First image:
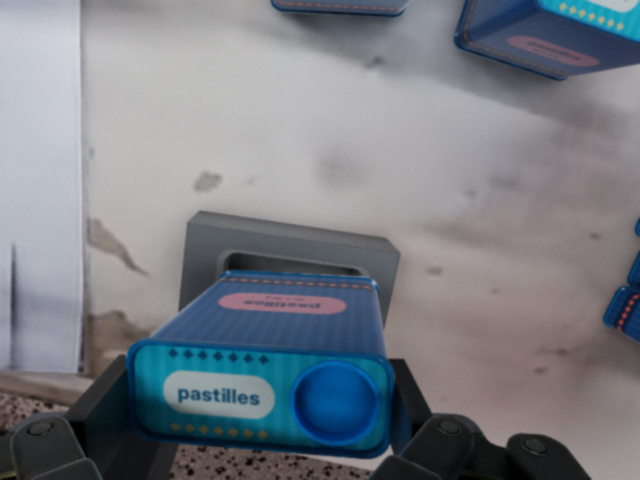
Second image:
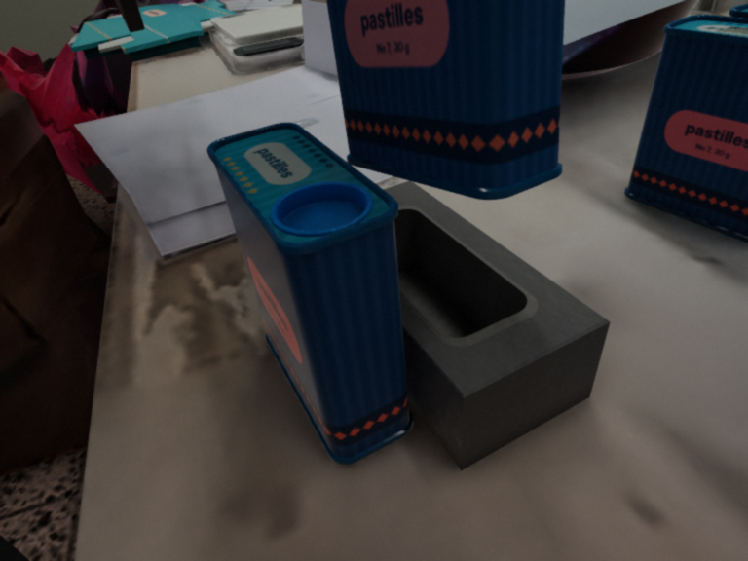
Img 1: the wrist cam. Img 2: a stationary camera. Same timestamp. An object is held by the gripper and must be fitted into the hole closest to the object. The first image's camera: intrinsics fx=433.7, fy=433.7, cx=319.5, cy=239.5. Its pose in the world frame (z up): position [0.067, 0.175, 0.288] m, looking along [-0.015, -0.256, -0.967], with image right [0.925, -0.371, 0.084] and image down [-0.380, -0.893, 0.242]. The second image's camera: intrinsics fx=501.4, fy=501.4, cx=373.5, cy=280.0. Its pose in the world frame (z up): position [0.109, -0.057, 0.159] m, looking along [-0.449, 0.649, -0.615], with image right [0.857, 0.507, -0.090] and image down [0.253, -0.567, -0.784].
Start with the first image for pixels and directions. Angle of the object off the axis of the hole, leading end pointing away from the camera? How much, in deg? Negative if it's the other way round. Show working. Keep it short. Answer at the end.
Leading end at (297, 305)
50 mm back along its center line: (280, 344)
If it were straight, that would be at (301, 353)
The difference has a component of 10.0 px towards the camera
At about 2.26 px/mm, that's 10.0 / 2.26 = 4.4 mm
Its rear end leans asin(4.4 / 50) = 5° that way, so its leading end points away from the camera
Final answer: 5
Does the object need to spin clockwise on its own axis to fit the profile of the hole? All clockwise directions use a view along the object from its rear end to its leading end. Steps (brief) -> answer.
Across its leading end, its midline runs from (219, 300) to (378, 309)
Matched to the hole, that would run from (219, 290) to (376, 320)
So it's rolled about 8° counterclockwise
Final answer: Yes
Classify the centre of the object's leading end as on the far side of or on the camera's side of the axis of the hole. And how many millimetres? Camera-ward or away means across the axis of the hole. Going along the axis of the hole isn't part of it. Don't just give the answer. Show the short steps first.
The first image: leading end at (297, 305), hole at (292, 289)
The second image: leading end at (441, 166), hole at (427, 262)
Let g be the gap along the axis, d the offset away from the first image's camera, and s the offset to the right in the first image
s ≈ 2.2 mm
In the first image it looks 8.3 mm out along the axis: 0.35 g + 0.94 d - 0.01 s = 8.3
In the second image it looks 33.6 mm out along the axis: 0.81 g - 0.41 d - 0.42 s = 33.6
Solving: g = 39.6 mm, d = -5.9 mm
Final answer: Camera's side, 5.9 mm
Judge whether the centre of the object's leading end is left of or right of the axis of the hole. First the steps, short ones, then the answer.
Leading end at (297, 305), hole at (292, 289)
Gap along the axis ≈ 39.8 mm
Pushed straight in, it lands at (295, 279)
Its miss has a component of 3.6 px right
Scale that way ≈ 1.66 px/mm
Offset = 3.6 / 1.66 = 2.2 mm
Final answer: Right
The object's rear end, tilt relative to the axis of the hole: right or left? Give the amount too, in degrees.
Left, 9 degrees
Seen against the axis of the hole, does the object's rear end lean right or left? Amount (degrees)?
Left, 9 degrees
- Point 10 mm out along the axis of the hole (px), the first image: (292, 295)
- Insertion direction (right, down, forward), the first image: [-0.08, -0.24, 0.97]
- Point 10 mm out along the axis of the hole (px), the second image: (426, 241)
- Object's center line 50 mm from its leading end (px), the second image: (430, 6)
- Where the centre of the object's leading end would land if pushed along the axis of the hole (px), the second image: (441, 258)
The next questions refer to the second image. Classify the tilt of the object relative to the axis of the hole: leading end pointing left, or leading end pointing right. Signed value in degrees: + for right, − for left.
3
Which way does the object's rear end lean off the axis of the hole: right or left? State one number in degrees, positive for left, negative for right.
3
